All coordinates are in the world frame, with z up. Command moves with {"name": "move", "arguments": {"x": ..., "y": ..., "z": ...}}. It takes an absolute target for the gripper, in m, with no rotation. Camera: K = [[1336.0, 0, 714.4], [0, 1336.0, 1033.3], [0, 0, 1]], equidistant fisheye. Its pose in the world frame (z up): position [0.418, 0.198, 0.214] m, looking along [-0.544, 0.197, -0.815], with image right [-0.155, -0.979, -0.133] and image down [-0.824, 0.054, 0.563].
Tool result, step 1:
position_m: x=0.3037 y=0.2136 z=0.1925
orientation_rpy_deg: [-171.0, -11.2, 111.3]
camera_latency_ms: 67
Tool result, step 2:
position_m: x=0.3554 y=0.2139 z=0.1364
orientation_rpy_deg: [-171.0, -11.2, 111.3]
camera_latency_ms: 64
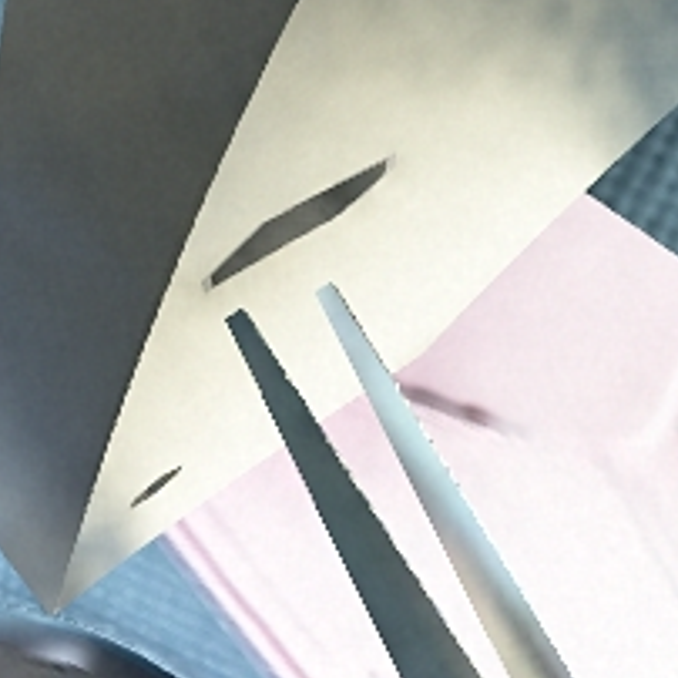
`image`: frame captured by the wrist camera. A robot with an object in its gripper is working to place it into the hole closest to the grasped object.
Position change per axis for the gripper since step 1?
x=0.0517 y=0.0003 z=-0.0561

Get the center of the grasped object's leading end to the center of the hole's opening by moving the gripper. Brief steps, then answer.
Now at x=0.3554 y=0.2139 z=0.1364
Move by x=0.0056 y=-0.0021 z=-0.0018
x: 0.3554 + 0.0056 = 0.3610
y: 0.2139 - 0.0021 = 0.2118
z: 0.1364 - 0.0018 = 0.1346
=> {"name": "move", "arguments": {"x": 0.3610, "y": 0.2118, "z": 0.1346}}
